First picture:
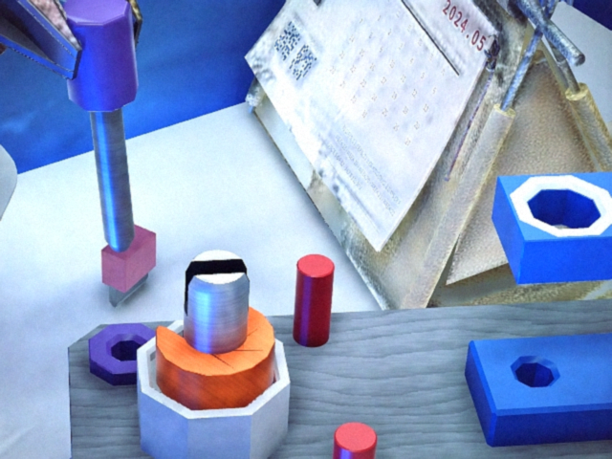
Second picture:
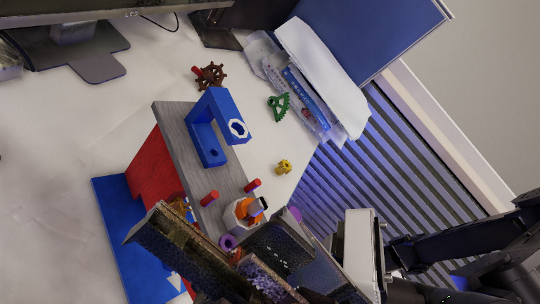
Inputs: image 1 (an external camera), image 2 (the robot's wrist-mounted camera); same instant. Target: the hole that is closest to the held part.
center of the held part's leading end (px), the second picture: [244, 236]
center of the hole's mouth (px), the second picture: [228, 243]
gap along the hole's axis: 27.9 mm
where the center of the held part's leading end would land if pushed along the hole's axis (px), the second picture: [227, 245]
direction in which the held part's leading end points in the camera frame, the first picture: [0.02, 0.79, 0.61]
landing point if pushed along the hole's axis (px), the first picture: [122, 340]
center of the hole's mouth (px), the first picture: [126, 347]
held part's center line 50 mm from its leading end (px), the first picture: [100, 61]
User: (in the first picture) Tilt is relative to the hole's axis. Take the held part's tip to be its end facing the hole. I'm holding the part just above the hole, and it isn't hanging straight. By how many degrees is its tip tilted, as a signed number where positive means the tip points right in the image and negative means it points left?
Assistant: 3.8°
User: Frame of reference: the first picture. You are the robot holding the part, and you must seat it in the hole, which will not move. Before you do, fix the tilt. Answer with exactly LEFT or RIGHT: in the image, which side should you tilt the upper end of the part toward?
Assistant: RIGHT
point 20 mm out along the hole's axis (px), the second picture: [240, 237]
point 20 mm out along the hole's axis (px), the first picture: [125, 281]
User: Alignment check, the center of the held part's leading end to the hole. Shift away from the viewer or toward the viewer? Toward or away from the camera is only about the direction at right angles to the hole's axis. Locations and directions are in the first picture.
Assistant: toward
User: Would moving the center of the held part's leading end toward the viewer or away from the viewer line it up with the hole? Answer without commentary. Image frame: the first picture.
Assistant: toward
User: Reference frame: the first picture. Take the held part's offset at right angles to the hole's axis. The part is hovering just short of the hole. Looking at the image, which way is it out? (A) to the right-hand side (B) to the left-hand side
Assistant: B
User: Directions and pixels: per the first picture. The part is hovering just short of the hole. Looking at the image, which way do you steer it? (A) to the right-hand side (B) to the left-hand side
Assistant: A
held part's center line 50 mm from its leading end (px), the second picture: [283, 220]
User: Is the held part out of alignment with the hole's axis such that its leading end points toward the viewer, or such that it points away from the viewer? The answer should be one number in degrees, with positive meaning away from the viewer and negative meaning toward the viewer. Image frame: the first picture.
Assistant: 1.1
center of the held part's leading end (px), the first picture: [120, 247]
